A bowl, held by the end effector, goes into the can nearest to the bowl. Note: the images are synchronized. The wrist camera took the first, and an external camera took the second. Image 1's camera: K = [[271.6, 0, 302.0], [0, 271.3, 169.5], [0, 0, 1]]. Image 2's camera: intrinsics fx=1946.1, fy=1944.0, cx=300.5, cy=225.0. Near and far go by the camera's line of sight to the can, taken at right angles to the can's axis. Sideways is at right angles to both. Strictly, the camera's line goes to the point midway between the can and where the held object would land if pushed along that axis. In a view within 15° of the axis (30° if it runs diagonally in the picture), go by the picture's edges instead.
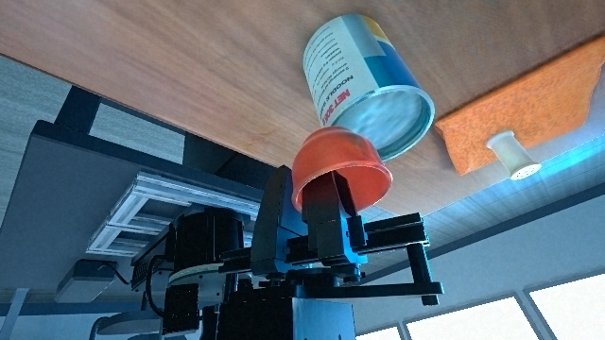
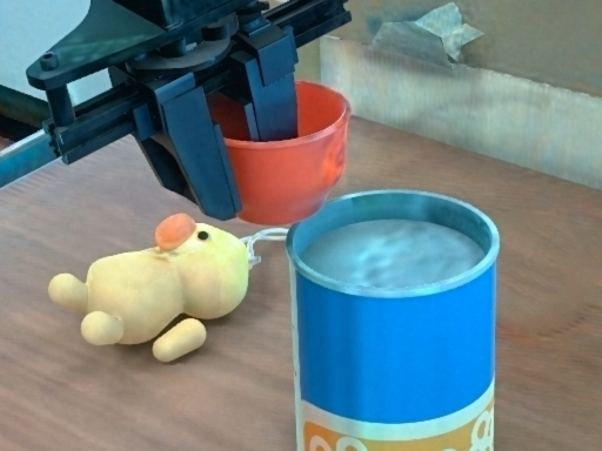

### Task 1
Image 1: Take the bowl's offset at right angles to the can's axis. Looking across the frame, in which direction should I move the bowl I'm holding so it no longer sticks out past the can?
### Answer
To the right.
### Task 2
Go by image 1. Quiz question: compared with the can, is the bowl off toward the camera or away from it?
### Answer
Toward it
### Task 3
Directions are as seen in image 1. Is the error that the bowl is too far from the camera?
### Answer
No
